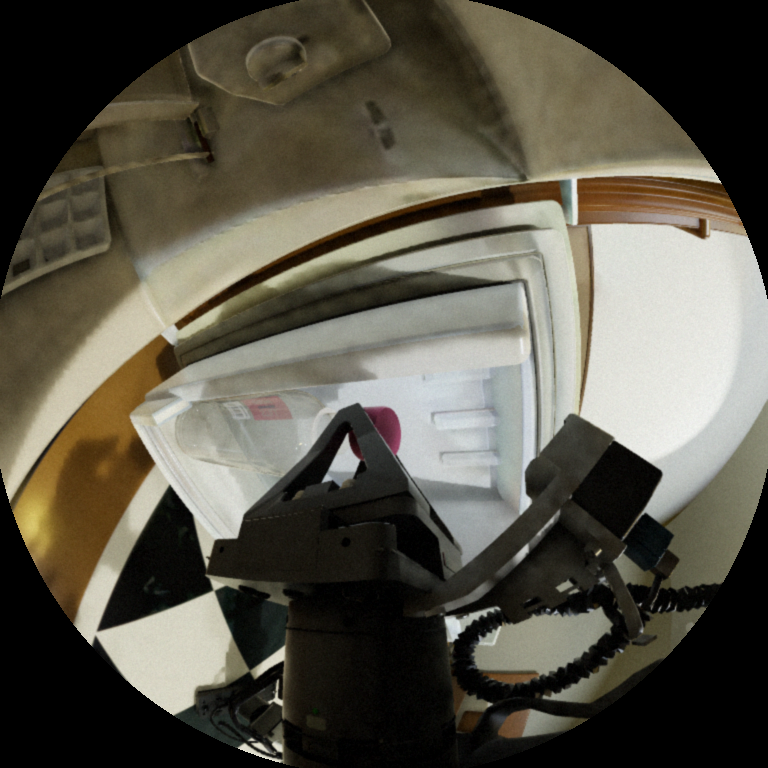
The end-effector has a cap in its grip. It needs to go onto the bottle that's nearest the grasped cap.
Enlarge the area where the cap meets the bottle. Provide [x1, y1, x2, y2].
[310, 370, 430, 490]
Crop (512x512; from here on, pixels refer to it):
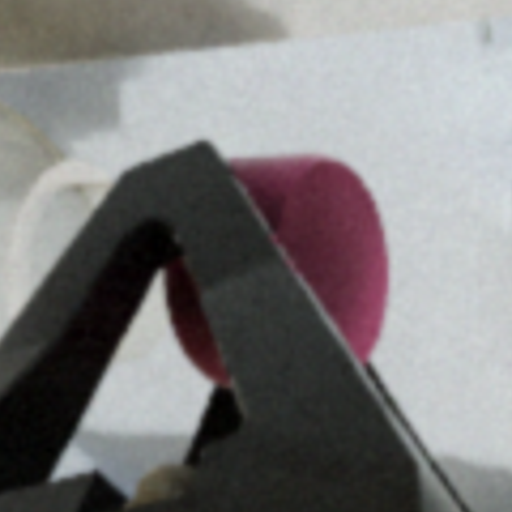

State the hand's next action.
Swing the cap's rear end 6° away from the viewer, pivoting on its leading end. Shift the cap 2.0 mm toward the viewer. Then push it straight on.
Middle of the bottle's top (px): (130, 271)
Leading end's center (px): (233, 273)
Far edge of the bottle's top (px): (179, 270)
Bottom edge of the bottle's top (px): (132, 361)
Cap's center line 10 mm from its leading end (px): (296, 272)
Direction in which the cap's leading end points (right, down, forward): [-0.85, 0.11, 0.51]
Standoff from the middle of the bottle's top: 15.3 mm
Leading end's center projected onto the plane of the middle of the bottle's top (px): (139, 274)
